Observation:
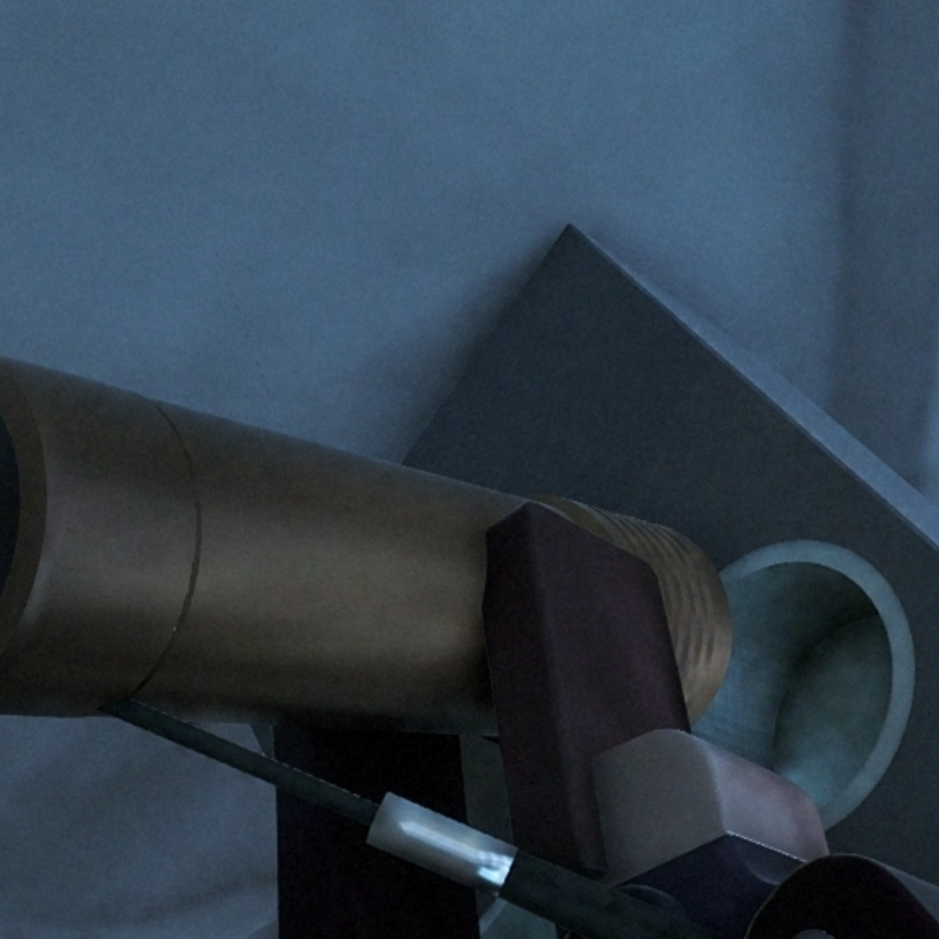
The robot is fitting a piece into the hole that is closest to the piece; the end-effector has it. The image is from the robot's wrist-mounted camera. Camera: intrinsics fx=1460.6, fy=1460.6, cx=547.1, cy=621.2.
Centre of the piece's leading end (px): (633, 637)
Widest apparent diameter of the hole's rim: 270 px
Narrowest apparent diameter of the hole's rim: 215 px
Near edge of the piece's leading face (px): (728, 673)
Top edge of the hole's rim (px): (824, 565)
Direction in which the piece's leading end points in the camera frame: [0.58, 0.09, 0.81]
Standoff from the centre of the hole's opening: 8.8 mm
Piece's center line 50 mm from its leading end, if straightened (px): (301, 502)
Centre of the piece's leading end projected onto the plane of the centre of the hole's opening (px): (679, 655)

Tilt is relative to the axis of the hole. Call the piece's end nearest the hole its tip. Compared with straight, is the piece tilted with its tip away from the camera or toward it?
It's tilted with its tip away from the camera.

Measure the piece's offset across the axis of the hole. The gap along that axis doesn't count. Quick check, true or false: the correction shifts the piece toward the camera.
True

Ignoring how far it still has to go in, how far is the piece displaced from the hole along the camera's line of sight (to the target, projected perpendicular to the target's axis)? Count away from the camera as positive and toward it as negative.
+15.6 mm

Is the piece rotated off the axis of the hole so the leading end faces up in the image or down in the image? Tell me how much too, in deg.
Up, 7°

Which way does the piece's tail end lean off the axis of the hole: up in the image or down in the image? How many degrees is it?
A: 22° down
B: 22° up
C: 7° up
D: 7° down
D
